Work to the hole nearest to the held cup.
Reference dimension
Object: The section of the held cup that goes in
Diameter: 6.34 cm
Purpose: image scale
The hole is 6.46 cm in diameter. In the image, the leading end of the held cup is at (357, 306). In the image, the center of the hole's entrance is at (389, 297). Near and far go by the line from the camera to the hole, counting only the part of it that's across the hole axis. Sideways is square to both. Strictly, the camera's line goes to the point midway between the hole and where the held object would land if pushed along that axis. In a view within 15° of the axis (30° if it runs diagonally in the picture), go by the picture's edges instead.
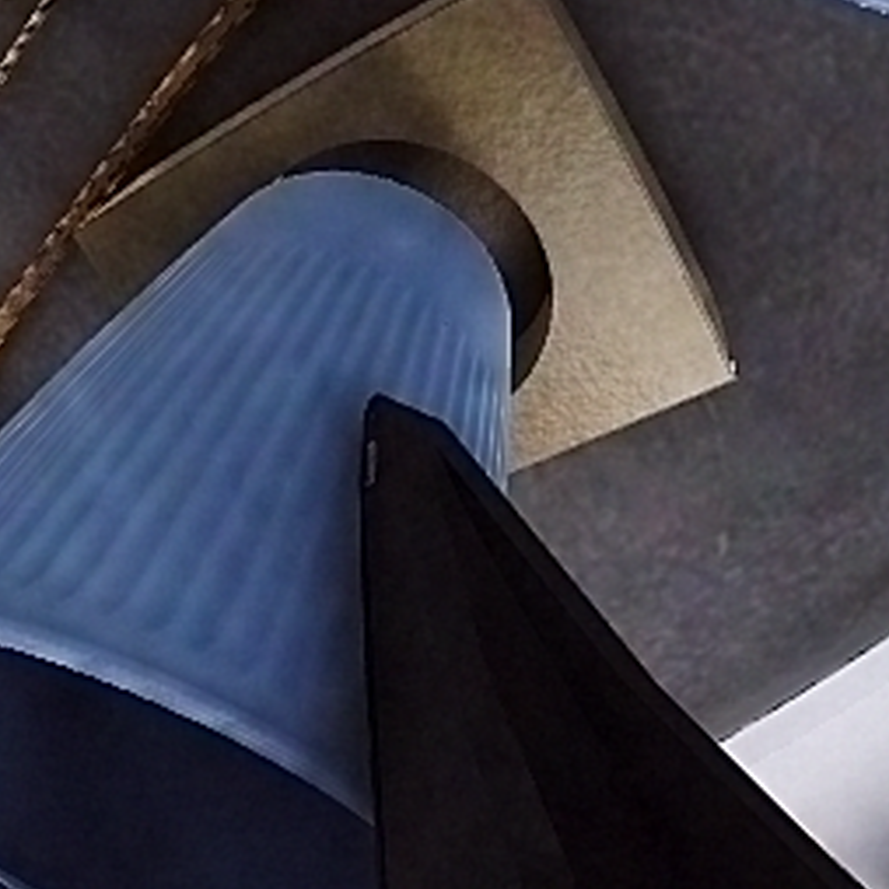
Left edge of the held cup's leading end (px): (215, 245)
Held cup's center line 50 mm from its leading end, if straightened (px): (289, 454)
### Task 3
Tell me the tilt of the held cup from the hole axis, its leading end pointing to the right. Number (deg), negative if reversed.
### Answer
0
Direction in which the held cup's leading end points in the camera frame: [0.27, -0.65, 0.71]
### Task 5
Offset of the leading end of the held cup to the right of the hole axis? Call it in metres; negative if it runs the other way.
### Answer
-0.0049
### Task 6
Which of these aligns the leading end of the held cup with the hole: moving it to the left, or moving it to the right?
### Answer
Right
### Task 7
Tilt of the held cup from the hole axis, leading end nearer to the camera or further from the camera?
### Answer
Nearer
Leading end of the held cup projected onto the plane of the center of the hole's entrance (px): (374, 269)
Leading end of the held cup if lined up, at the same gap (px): (373, 336)
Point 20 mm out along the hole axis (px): (371, 341)
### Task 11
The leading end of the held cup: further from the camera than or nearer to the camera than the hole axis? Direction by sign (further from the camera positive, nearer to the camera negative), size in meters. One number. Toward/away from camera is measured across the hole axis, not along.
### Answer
-0.0043
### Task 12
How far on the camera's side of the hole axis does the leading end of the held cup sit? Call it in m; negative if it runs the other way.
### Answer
0.0043
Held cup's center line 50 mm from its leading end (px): (266, 502)
